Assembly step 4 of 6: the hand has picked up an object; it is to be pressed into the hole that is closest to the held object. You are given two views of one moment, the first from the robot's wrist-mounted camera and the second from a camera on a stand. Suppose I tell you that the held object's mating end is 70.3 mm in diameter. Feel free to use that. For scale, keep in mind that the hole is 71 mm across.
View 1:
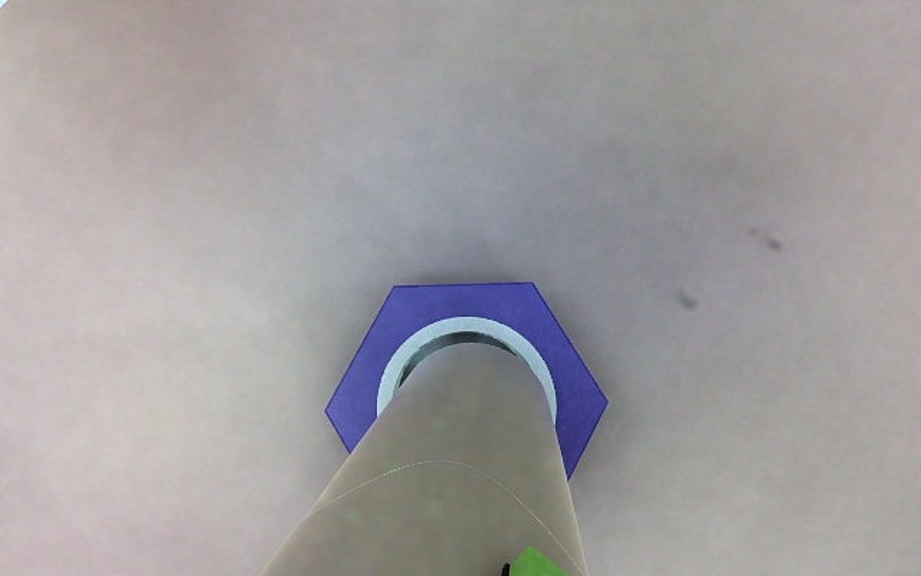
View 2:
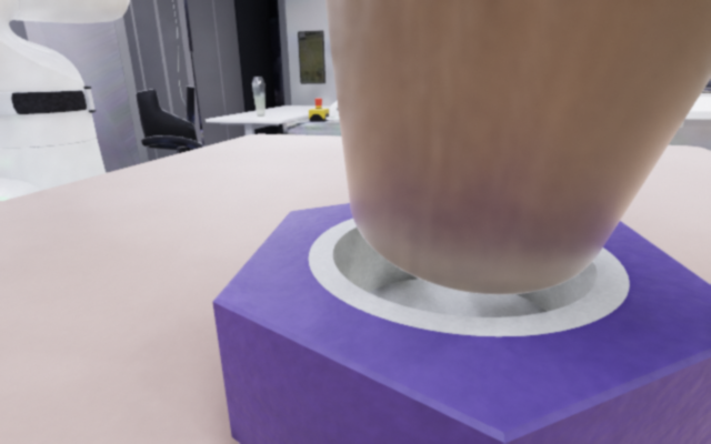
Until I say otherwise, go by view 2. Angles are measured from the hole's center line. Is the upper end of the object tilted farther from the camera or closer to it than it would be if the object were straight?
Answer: closer
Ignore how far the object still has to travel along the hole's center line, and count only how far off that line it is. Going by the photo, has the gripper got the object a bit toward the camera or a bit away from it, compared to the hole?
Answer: A bit away from the camera, 1 mm.
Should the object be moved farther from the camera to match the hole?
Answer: No
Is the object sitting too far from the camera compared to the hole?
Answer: Yes
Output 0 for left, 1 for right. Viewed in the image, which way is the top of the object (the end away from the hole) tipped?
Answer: 1
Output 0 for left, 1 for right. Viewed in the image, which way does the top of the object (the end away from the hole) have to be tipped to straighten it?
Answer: 0
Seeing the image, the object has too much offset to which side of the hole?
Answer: The right
